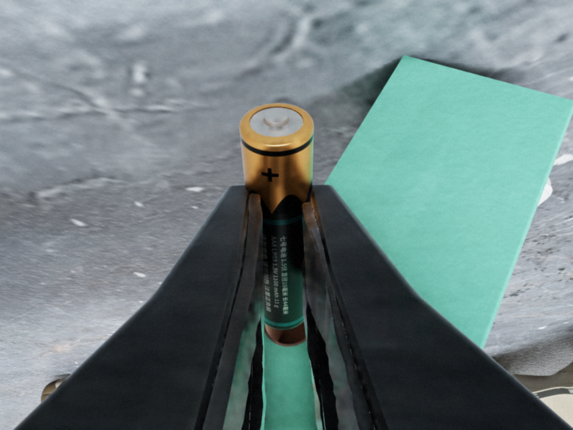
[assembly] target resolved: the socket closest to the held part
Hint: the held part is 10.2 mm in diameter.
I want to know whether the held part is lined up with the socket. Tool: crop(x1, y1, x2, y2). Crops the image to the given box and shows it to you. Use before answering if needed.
crop(130, 130, 380, 380)
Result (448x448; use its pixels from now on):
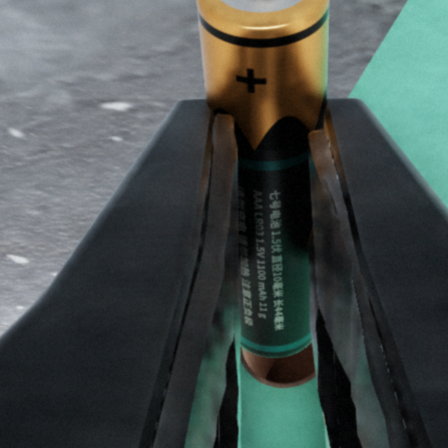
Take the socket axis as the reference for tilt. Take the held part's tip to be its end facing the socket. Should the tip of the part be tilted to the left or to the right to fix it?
The tip should be tilted to the right.
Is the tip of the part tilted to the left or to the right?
The tip is tilted to the left.
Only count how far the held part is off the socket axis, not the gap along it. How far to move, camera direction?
1.9 mm away from the camera.
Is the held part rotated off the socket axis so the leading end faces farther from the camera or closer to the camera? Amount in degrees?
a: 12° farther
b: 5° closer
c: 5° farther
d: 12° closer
d
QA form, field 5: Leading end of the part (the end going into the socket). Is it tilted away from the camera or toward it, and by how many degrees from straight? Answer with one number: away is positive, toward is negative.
-12°
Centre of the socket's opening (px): [285, 339]
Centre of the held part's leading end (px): [274, 321]
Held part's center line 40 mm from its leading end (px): [263, 22]
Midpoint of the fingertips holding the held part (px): [269, 169]
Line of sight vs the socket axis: 21°
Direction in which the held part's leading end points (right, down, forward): [0.02, 0.72, 0.69]
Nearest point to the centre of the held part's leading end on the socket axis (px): [273, 305]
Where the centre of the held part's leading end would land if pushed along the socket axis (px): [287, 354]
